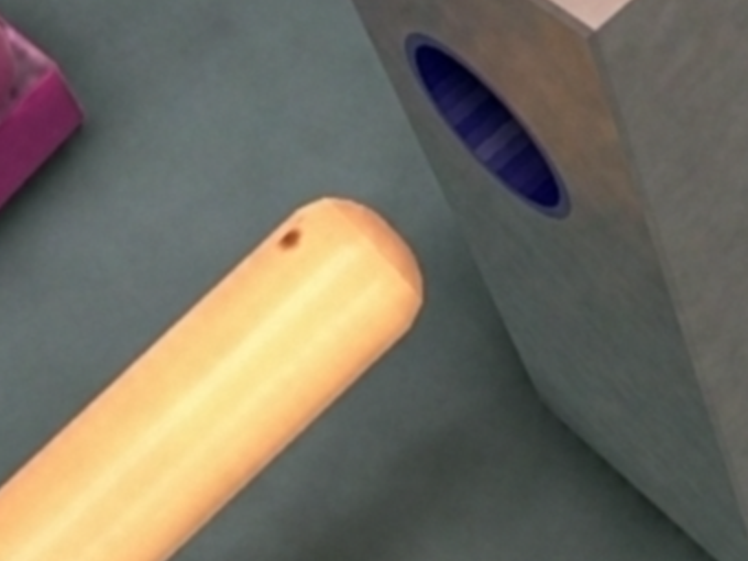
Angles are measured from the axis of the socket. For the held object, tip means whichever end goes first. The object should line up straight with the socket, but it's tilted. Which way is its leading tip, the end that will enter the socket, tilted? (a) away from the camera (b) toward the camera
b

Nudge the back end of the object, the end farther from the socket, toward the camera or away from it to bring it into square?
Toward the camera

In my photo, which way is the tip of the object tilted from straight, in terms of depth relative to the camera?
Toward the camera

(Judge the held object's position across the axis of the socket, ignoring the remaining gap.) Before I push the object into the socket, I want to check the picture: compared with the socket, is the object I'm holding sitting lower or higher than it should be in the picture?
lower

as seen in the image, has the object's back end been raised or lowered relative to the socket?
it's been lowered.

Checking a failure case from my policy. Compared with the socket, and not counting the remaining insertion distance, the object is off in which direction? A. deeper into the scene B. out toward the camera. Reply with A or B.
A
